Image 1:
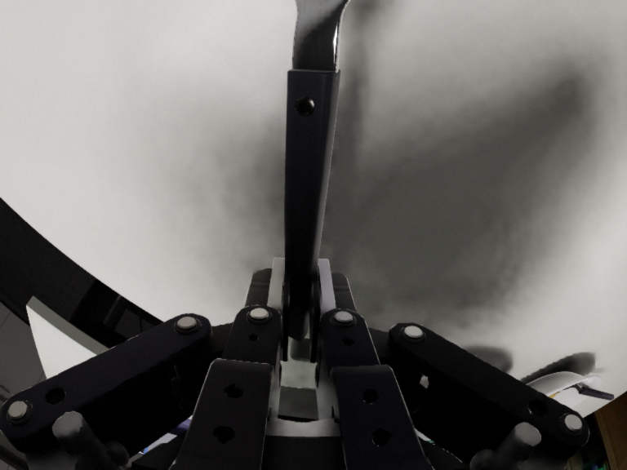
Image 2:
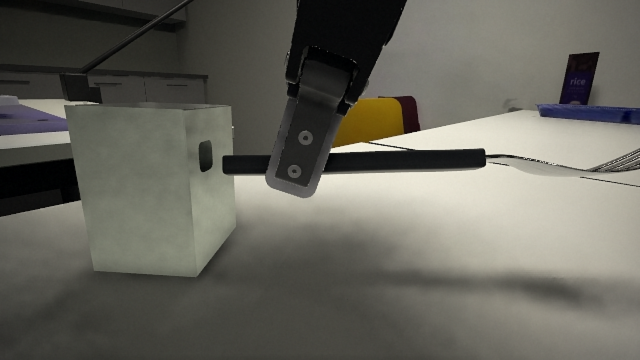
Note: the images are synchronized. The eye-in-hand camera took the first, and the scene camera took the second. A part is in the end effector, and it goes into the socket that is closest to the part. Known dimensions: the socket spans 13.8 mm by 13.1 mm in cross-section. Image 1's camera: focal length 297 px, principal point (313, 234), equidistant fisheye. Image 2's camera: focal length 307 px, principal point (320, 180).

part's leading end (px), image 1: (297, 332)
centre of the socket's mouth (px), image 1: (304, 349)
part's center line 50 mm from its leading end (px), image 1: (301, 259)
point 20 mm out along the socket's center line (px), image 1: (308, 326)
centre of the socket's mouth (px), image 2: (206, 156)
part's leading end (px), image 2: (225, 165)
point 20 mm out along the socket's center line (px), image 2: (251, 158)
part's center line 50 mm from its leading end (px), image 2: (336, 163)
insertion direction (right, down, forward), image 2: [-1.00, -0.05, 0.04]
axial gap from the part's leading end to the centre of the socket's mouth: 6.4 mm
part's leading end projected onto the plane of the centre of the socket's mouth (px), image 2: (211, 165)
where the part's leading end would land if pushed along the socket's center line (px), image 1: (296, 339)
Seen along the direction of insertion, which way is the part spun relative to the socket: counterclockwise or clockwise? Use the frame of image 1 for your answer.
It's spun clockwise.
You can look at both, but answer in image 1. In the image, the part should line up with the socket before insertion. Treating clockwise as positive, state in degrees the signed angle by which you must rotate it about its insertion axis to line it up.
-21°
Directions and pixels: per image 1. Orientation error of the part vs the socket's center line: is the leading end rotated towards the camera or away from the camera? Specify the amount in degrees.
away, 4°
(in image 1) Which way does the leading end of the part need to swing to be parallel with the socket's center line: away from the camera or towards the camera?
towards
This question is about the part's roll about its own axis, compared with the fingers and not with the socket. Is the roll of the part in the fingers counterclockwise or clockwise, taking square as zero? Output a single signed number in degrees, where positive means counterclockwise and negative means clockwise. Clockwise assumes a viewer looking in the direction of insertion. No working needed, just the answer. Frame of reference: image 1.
-27
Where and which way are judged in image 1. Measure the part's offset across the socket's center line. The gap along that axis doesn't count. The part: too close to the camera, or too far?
Too far
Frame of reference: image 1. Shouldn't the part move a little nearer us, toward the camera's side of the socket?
Yes
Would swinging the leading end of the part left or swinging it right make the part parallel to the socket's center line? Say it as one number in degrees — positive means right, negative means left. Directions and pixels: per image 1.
-1
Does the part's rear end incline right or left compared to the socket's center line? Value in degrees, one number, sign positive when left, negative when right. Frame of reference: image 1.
1
